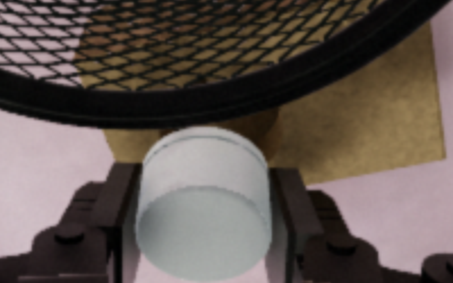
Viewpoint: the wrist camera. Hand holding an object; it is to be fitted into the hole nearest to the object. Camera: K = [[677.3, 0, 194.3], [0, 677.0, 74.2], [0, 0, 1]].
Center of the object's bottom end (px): (205, 176)
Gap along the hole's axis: 10.6 mm
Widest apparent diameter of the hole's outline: 125 px
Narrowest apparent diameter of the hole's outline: 102 px
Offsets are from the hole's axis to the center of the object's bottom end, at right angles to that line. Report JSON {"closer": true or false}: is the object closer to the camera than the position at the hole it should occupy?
{"closer": false}
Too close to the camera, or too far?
Too far.
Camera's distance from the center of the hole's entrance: 16.5 cm
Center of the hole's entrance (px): (221, 130)
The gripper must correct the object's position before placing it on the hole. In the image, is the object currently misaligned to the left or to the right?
To the left
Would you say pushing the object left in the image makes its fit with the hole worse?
Yes
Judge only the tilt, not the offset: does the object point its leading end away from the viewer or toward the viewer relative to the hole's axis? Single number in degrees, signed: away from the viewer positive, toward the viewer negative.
-2
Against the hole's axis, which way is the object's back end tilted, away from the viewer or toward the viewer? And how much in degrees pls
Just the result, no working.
2° away
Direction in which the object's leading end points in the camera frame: [0.03, -0.55, 0.84]
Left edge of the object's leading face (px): (141, 175)
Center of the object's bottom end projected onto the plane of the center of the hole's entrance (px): (205, 149)
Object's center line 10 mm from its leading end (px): (204, 207)
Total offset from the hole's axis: 6.8 mm
